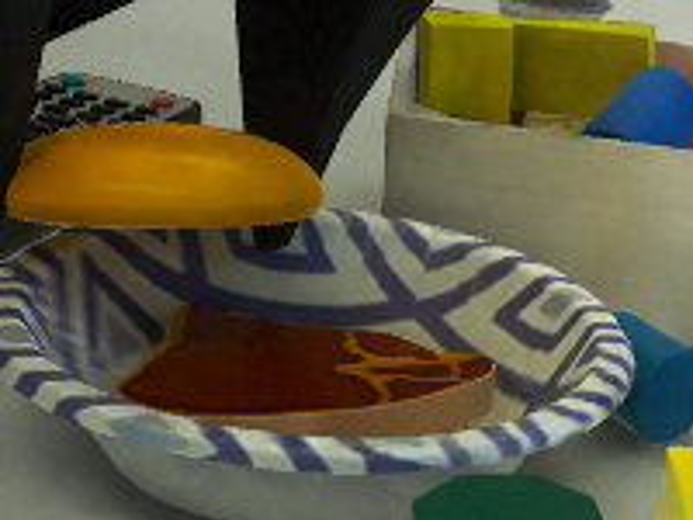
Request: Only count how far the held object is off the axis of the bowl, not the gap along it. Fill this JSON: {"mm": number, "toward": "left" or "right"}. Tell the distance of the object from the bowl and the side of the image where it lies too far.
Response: {"mm": 35.8, "toward": "left"}

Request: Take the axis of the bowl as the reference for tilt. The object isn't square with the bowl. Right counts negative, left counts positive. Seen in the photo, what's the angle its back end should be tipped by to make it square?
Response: -4°

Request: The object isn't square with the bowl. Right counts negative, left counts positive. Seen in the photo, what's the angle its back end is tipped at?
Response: 4°

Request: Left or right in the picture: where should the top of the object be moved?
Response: Right

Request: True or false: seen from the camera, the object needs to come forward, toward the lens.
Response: True

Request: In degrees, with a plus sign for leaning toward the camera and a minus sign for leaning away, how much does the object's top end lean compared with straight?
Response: -15°
